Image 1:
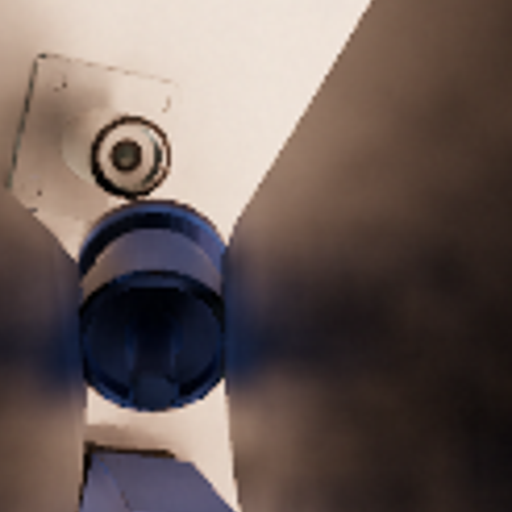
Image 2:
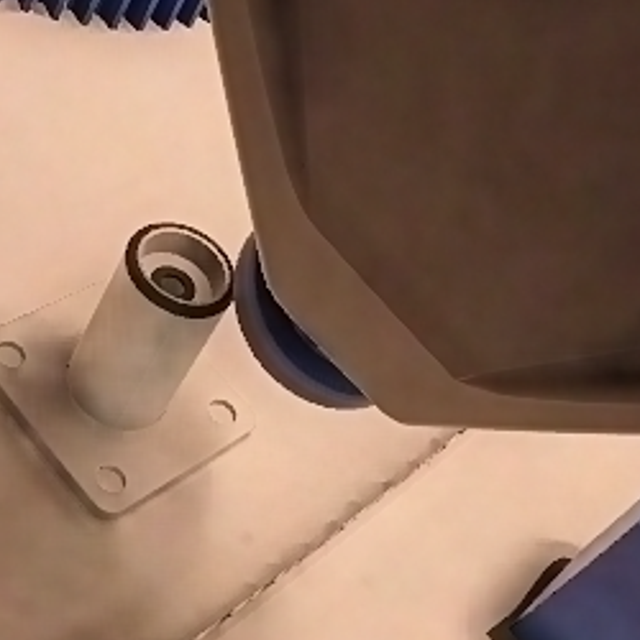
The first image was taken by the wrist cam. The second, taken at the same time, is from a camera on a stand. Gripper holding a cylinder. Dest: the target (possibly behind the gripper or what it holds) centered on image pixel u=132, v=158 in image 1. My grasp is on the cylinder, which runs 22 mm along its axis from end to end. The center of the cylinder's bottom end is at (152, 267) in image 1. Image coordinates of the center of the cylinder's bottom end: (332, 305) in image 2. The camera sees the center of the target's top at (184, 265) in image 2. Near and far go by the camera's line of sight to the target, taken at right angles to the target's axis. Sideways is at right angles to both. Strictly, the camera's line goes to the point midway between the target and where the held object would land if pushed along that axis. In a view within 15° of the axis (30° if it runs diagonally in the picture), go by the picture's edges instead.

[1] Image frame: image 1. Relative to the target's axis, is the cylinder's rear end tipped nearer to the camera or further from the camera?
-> nearer
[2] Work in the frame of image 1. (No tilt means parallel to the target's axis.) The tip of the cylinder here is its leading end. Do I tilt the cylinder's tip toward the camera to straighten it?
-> Yes.
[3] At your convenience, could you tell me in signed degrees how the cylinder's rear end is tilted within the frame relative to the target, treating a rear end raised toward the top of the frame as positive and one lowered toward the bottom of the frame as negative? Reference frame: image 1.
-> -19°
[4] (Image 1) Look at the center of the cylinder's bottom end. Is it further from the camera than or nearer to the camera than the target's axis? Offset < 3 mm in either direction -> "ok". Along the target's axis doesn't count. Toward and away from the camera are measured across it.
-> further
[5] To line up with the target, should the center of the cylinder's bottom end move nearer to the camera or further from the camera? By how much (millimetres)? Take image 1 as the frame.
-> nearer, 6 mm
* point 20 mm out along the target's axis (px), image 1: (199, 183)
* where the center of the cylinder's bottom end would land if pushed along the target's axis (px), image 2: (300, 350)
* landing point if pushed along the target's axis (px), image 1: (138, 256)
